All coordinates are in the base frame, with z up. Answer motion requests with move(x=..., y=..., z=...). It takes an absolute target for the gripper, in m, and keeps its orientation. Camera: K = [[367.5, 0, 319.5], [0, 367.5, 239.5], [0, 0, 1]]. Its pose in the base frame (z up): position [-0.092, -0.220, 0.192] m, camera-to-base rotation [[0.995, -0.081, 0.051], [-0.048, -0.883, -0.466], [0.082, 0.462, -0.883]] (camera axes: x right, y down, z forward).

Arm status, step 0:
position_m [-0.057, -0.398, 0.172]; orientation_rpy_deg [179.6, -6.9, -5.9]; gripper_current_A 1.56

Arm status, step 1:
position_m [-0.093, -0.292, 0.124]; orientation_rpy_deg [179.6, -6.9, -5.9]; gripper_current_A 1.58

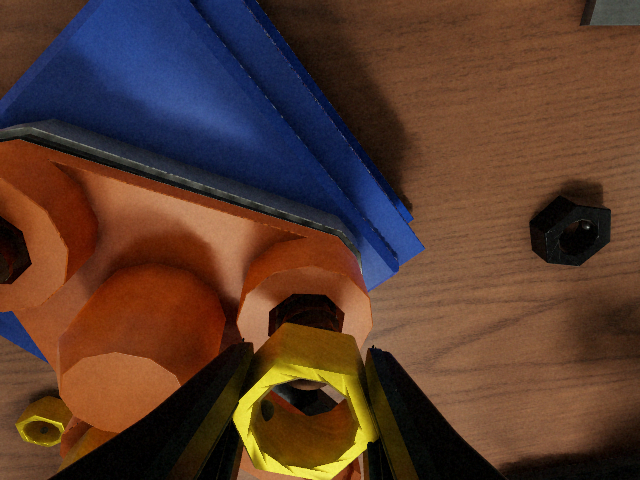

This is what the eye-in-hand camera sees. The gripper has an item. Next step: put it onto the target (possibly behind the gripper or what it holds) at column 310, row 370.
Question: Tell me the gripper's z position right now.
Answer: 0.124 m
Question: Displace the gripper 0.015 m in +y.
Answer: move(x=-0.093, y=-0.277, z=0.124)
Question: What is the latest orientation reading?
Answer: [179.6, -6.9, -5.9]
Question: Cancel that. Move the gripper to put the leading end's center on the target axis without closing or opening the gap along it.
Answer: move(x=-0.092, y=-0.294, z=0.124)
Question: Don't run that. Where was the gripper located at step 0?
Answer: [-0.057, -0.398, 0.172]
